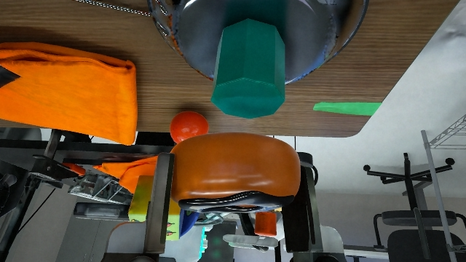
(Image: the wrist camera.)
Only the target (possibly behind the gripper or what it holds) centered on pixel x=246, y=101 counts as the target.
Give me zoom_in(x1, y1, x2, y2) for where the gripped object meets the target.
zoom_in(140, 40, 330, 230)
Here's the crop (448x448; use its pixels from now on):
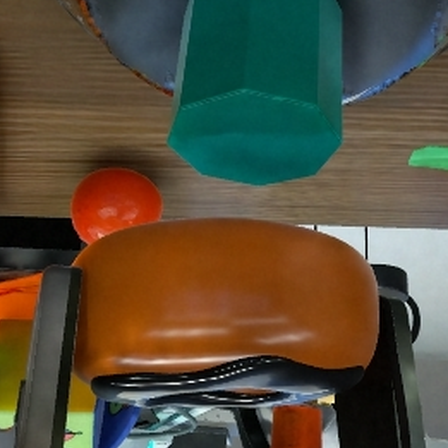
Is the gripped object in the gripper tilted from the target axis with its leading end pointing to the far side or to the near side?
Near side
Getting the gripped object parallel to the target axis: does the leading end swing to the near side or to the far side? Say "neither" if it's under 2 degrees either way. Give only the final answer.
Far side
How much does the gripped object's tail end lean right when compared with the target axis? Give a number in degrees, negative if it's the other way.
4
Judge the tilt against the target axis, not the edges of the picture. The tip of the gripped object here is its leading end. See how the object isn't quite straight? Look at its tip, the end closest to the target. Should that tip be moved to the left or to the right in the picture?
Right
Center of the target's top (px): (251, 145)
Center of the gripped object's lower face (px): (222, 258)
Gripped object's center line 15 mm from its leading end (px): (220, 331)
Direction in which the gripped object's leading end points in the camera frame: [0.02, -0.93, 0.37]
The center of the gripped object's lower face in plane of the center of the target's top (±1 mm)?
No
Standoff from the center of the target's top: 28.4 mm
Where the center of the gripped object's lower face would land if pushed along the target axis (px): (232, 142)
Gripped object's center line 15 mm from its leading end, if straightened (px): (215, 329)
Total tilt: 5 degrees
